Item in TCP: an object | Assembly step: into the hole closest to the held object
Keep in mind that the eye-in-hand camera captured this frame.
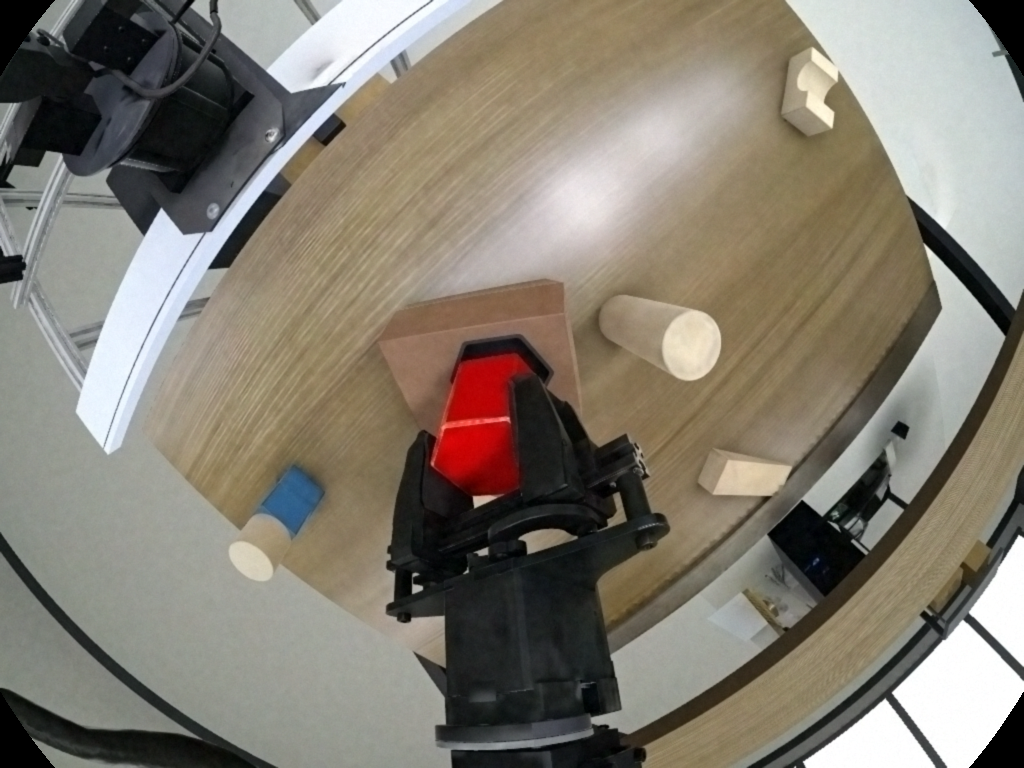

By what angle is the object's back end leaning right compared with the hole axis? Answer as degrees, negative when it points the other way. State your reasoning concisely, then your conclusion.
Leading end at (497, 393)
30 mm back along its center line: (489, 442)
If it were straight, that would be at (487, 447)
The difference has a component of 1.4 px right
At about 2.74 px/mm, that's 1.4 / 2.74 = 0.5 mm
Its back end leans asin(0.5 / 30) = 1° that way, so its leading end points left
Answer: 1

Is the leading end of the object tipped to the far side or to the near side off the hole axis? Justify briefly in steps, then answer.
Leading end at (497, 393)
30 mm back along its center line: (489, 442)
If it were straight, that would be at (487, 447)
The difference has a component of 4.5 px to the near side
At about 1.79 px/mm, that's 4.5 / 1.79 = 2.5 mm
Its back end leans asin(2.5 / 30) = 5° that way, so its leading end points to the far side
Answer: far side

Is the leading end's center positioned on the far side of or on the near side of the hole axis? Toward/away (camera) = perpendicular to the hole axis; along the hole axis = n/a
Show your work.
Leading end at (497, 393), hole at (501, 376)
Gap along the axis ≈ 14.2 mm
Pushed straight in, it lands at (501, 372)
Its miss has a component of 4.0 px to the near side
Scale that way ≈ 1.73 px/mm
Offset = 4.0 / 1.73 = 2.3 mm
Answer: near side
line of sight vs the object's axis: 37°
